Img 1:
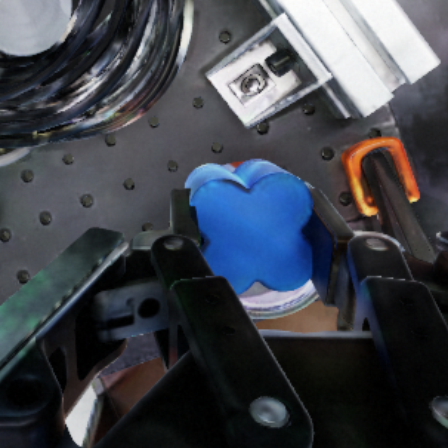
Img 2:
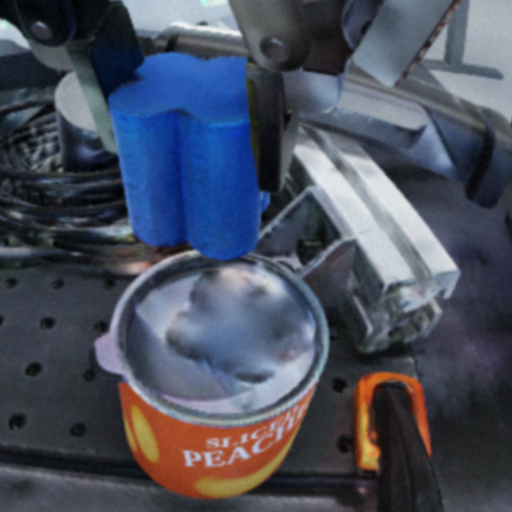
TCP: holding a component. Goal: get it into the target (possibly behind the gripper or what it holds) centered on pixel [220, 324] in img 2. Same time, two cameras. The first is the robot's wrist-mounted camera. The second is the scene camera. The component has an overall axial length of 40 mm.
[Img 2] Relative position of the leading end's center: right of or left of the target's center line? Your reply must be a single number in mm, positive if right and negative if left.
-7

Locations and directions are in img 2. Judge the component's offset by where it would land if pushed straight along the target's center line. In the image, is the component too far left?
Yes

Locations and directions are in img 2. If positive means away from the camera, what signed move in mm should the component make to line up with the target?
-23 mm

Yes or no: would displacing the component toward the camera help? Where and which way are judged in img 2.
Yes

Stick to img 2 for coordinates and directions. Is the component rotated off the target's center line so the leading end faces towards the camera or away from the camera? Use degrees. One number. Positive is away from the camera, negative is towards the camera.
2
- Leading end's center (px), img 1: [235, 209]
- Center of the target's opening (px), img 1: [261, 245]
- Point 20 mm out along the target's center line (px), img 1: [271, 257]
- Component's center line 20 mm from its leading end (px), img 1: [243, 221]
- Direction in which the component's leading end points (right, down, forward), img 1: [0.08, -0.13, 0.99]
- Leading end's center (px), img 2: [201, 209]
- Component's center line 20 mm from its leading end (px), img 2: [199, 150]
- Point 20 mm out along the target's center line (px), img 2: [224, 274]
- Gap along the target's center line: 23 mm
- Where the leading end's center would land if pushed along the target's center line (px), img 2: [202, 266]
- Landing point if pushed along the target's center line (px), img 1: [228, 200]
